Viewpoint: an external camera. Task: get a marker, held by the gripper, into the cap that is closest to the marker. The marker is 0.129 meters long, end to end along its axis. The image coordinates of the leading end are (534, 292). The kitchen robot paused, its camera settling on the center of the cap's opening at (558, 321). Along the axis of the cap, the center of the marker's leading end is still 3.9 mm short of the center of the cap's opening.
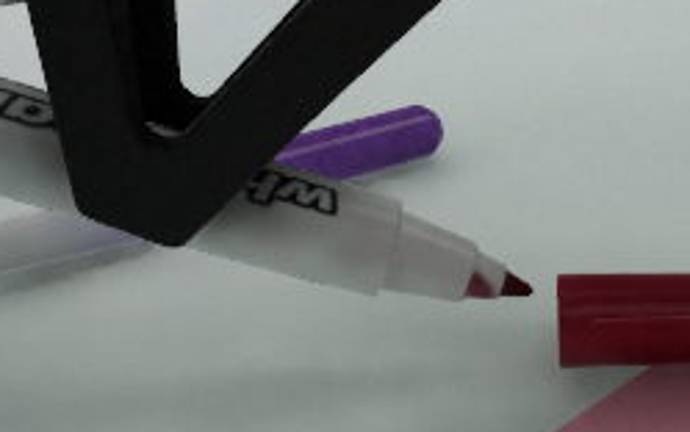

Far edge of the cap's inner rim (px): (558, 321)
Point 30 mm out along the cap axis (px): (376, 326)
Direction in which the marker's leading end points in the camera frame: [0.93, 0.25, 0.27]
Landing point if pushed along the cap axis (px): (557, 291)
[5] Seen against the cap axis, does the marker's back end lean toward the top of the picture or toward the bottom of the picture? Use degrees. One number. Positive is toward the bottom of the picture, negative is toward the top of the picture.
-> -16.9
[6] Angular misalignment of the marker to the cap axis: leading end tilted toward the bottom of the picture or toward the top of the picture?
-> Down
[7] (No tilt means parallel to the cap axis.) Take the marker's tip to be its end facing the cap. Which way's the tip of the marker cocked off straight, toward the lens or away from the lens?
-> Away
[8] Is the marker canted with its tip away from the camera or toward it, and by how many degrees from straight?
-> Tip away from the camera, 18.3°
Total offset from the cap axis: 5.9 mm
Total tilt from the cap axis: 24.7°
